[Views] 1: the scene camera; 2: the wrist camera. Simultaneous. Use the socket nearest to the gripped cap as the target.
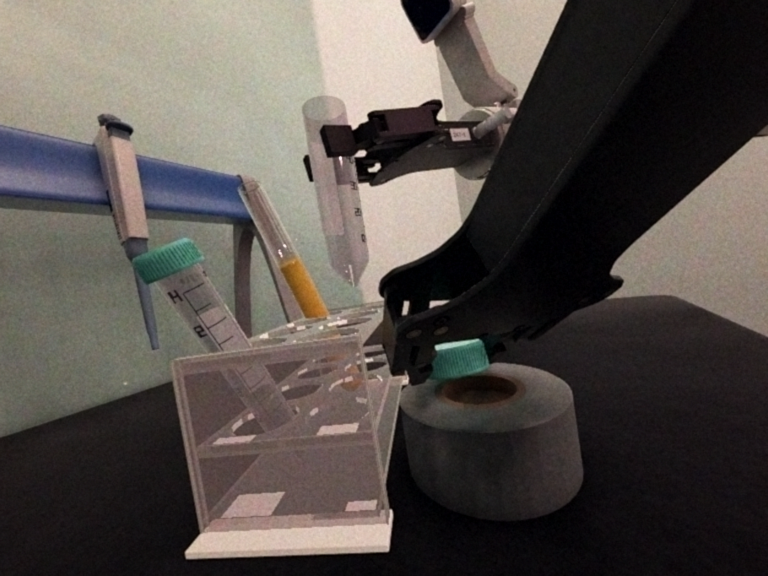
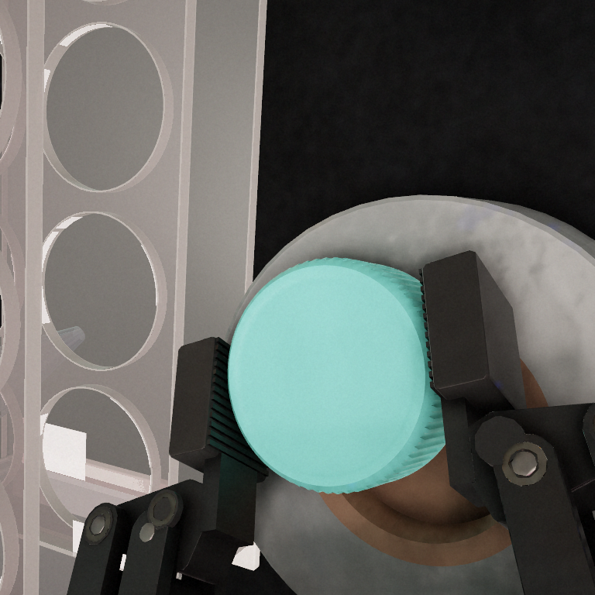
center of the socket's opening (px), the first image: (478, 388)
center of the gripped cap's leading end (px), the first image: (456, 371)
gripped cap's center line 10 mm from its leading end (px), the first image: (451, 352)
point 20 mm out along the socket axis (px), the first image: (472, 347)
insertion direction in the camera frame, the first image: [0.16, 0.99, 0.03]
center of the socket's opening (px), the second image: (417, 438)
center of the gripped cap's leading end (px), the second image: (359, 372)
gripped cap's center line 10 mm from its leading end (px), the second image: (331, 373)
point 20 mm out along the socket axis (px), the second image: (375, 478)
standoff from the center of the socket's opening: 6 mm
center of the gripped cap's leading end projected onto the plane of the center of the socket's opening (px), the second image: (372, 365)
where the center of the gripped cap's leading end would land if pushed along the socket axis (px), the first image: (457, 382)
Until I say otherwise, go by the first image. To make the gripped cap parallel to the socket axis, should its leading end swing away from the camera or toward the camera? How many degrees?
away, 9.0°
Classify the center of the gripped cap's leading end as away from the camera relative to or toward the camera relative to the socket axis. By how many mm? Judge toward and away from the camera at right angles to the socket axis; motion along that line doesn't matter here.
away, 10 mm
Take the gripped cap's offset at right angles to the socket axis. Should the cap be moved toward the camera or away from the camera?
toward the camera
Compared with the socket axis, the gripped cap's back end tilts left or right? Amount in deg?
left, 5.0°
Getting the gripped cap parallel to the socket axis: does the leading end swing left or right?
left
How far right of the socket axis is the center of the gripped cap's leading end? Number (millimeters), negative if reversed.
-9
